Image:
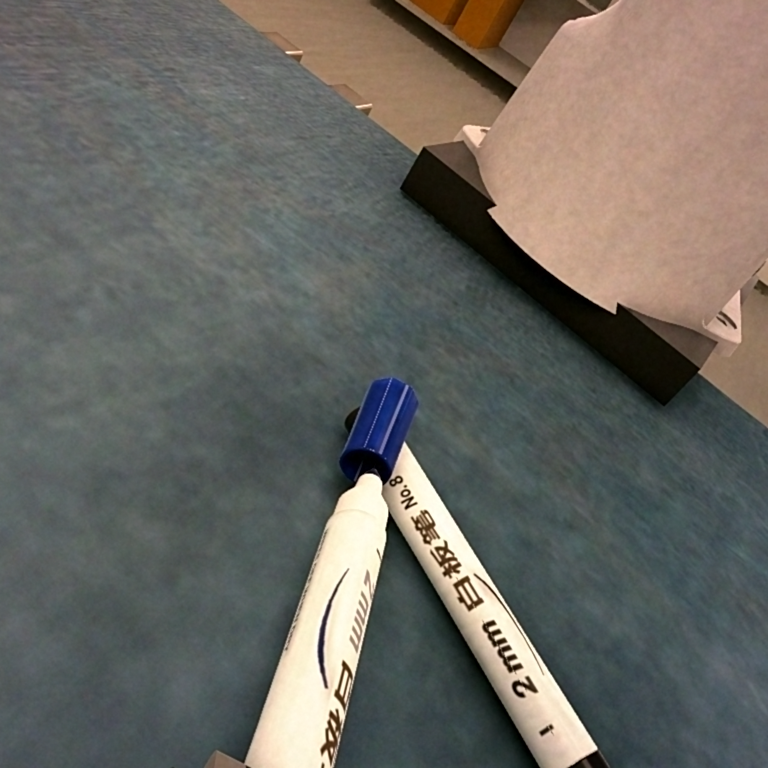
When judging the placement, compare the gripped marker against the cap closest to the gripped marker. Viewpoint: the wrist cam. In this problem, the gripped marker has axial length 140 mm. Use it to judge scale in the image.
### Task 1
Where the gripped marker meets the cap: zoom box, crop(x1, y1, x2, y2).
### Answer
crop(290, 400, 470, 580)
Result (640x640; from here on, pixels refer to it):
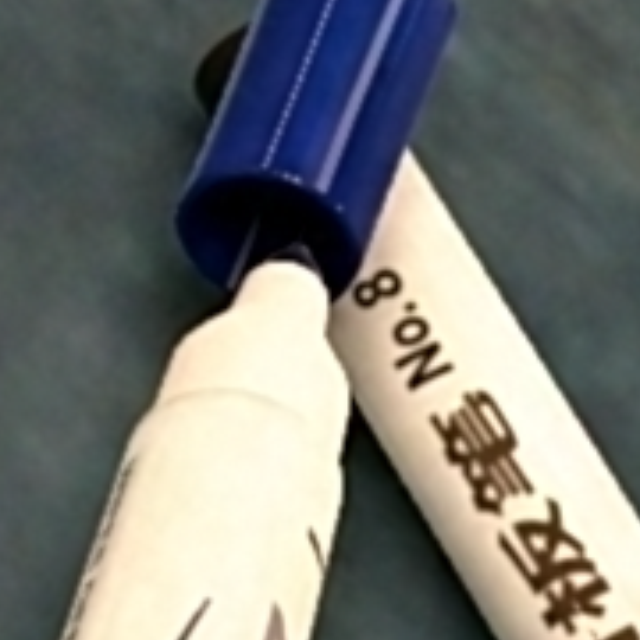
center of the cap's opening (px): (267, 242)
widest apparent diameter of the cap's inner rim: 171 px
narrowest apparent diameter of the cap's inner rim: 117 px
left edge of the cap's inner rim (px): (187, 211)
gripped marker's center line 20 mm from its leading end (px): (250, 417)
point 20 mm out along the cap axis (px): (191, 436)
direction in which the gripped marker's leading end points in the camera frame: [0.15, -0.47, 0.87]
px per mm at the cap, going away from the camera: 9.0
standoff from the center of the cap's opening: 2.5 mm
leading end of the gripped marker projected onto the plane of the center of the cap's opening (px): (306, 229)

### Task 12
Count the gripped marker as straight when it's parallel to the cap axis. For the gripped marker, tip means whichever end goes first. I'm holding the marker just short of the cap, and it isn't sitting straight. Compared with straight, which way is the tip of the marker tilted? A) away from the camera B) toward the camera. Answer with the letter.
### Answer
A

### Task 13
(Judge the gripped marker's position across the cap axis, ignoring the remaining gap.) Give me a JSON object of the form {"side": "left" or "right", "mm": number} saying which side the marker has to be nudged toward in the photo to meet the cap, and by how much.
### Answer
{"side": "left", "mm": 2.4}

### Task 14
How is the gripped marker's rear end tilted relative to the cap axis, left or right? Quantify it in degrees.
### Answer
right, 3°

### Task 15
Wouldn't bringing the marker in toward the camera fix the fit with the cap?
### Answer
No

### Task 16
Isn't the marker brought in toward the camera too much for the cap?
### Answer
Yes
